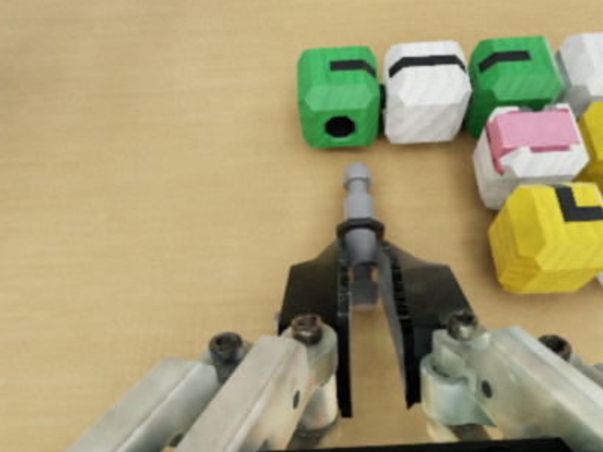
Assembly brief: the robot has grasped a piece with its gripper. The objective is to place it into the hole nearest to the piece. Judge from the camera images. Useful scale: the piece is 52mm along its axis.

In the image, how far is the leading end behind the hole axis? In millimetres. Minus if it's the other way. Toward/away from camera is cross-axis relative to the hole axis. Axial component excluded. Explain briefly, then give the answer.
Leading end at (356,168), hole at (340,128)
Gap along the axis ≈ 16.0 mm
Pushed straight in, it lands at (354,132)
Its miss has a component of 5.4 px away from the viewer
Scale that way ≈ 1.93 px/mm
Offset = 5.4 / 1.93 = 2.8 mm
=> 2.8

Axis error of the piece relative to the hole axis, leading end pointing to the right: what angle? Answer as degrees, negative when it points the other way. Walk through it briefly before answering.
Leading end at (356,168)
50 mm back along its center line: (363,301)
If it were straight, that would be at (365,301)
The difference has a component of 1.4 px to the left
At about 3.22 px/mm, that's 1.4 / 3.22 = 0.4 mm
Its rear end leans asin(0.4 / 50) = 0° that way
=> 0

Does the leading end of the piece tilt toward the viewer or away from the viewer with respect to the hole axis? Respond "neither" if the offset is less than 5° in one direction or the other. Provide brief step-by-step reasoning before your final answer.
Leading end at (356,168)
50 mm back along its center line: (363,301)
If it were straight, that would be at (365,301)
The difference has a component of 0.8 px toward the viewer
At about 1.01 px/mm, that's 0.8 / 1.01 = 0.8 mm
Its rear end leans asin(0.8 / 50) = 1° that way, so its leading end points away from the viewer
=> neither
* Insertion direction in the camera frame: [-0.04, -0.93, 0.36]
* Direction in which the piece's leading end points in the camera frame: [-0.03, -0.93, 0.38]
